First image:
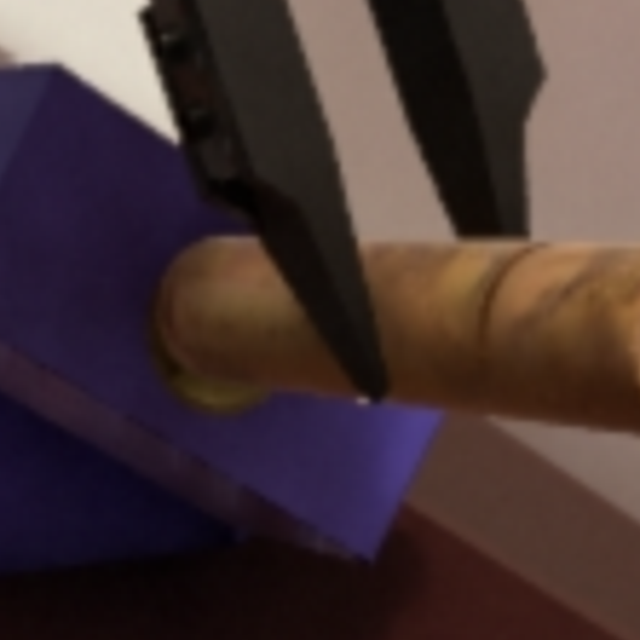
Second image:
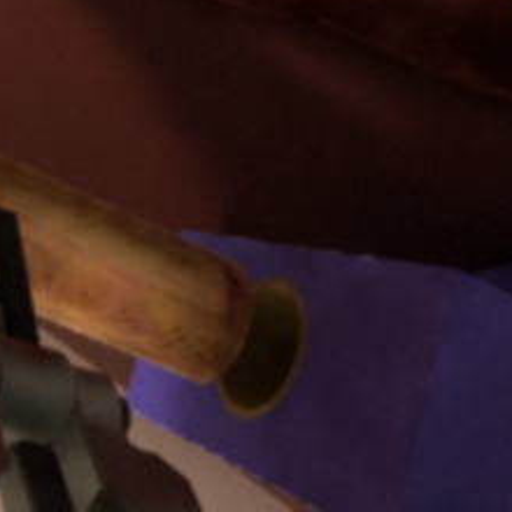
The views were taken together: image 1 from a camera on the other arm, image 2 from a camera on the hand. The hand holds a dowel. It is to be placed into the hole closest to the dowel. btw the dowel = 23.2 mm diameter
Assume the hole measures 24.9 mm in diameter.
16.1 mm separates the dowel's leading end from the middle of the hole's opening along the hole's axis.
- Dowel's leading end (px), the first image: [220, 310]
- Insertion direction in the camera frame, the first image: [-0.48, -0.27, 0.84]
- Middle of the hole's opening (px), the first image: [222, 331]
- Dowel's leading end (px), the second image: [216, 321]
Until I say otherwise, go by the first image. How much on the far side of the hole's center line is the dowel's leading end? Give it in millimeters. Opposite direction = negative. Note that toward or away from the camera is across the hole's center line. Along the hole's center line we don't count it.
-8
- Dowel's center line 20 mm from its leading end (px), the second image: [128, 282]
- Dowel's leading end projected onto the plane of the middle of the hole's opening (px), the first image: [179, 305]
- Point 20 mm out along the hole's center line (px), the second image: [176, 308]
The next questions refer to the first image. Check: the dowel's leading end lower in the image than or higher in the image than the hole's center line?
Higher
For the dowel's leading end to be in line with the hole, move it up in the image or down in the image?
Down
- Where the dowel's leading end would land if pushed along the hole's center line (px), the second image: [285, 352]
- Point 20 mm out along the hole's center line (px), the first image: [273, 337]
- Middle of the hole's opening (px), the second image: [259, 345]
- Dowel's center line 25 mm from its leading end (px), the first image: [287, 314]
